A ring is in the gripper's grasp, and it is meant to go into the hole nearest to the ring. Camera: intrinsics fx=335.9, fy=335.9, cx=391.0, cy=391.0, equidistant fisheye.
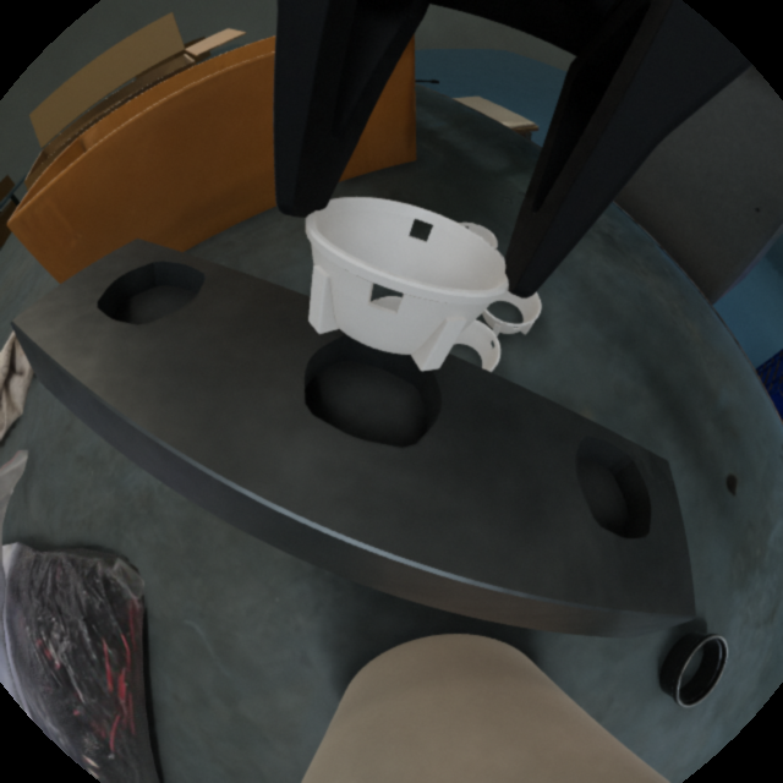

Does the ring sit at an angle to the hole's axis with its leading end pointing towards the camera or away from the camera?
away
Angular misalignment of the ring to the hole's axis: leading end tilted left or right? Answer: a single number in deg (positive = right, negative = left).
0
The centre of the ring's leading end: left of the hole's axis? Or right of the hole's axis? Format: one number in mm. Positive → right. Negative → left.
-3
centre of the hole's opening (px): [375, 383]
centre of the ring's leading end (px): [389, 309]
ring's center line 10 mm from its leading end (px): [403, 268]
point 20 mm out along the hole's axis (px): [398, 318]
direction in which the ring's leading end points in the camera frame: [-0.26, 0.64, 0.72]
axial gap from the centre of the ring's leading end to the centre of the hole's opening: 22 mm
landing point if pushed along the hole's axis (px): [365, 380]
